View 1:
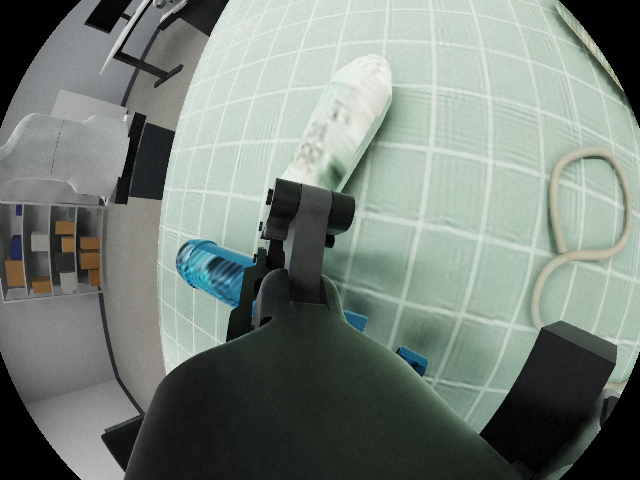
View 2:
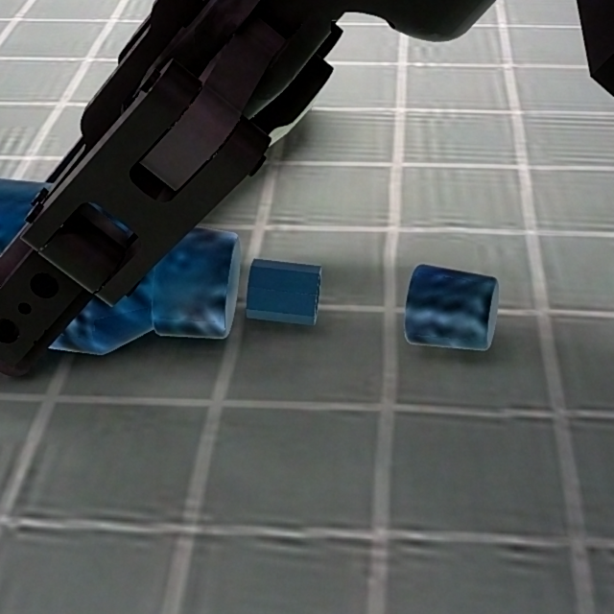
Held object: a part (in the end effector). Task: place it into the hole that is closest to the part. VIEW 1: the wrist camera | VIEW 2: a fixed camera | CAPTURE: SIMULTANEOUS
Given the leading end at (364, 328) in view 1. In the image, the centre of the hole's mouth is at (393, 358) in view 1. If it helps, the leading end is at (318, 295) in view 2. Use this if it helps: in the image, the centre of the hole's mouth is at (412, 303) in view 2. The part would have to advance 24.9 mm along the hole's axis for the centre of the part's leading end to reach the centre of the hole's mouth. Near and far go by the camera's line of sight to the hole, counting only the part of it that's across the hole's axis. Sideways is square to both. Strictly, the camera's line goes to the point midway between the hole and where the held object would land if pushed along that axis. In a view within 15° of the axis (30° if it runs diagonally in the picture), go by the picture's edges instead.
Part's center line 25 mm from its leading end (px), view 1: (326, 315)
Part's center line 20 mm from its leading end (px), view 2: (237, 286)
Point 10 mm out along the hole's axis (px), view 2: (370, 297)
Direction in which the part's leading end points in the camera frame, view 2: [0.99, 0.11, -0.06]
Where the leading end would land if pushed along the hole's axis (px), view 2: (417, 309)
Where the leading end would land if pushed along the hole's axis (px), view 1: (400, 346)

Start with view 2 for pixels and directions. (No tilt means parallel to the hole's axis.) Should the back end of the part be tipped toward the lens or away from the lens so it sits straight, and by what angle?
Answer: Away from the lens, 10°

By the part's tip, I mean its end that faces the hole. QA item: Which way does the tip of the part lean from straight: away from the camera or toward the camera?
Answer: The tip leans 10° away from the camera.

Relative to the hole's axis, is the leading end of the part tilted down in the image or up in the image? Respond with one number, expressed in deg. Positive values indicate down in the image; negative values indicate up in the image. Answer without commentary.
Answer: -1

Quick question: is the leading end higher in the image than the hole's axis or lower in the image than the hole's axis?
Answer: Lower

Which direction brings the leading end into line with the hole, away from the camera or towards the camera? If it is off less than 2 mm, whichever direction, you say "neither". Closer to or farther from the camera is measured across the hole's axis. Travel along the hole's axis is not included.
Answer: Towards

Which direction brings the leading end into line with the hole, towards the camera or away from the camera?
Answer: Towards
